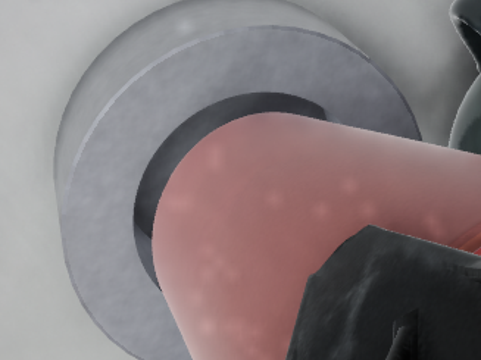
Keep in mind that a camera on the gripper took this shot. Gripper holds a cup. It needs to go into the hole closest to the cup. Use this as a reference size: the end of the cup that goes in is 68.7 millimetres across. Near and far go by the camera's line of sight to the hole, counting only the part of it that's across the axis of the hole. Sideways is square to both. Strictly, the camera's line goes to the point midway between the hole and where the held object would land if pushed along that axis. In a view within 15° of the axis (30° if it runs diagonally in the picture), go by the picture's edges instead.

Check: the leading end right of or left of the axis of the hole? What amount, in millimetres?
0.7 mm left
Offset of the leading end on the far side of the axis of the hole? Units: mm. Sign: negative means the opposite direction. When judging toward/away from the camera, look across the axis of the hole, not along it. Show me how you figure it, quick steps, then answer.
Leading end at (260, 224), hole at (254, 207)
Gap along the axis ≈ 25.5 mm
Pushed straight in, it lands at (239, 184)
Its miss has a component of 27.8 px toward the camera
Scale that way ≈ 3.06 px/mm
Offset = 27.8 / 3.06 = 9.1 mm
Answer: -9.1
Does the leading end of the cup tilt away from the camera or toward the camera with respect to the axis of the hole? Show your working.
Leading end at (260, 224)
30 mm back along its center line: (306, 260)
If it were straight, that would be at (290, 280)
The difference has a component of 7.3 px toward the camera
At about 3.62 px/mm, that's 7.3 / 3.62 = 2.0 mm
Its tail end leans asin(2.0 / 30) = 4° that way, so its leading end points away from the camera
Answer: Away
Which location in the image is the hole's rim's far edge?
(304, 299)
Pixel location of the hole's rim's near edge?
(201, 109)
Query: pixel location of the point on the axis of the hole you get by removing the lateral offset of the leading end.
(277, 248)
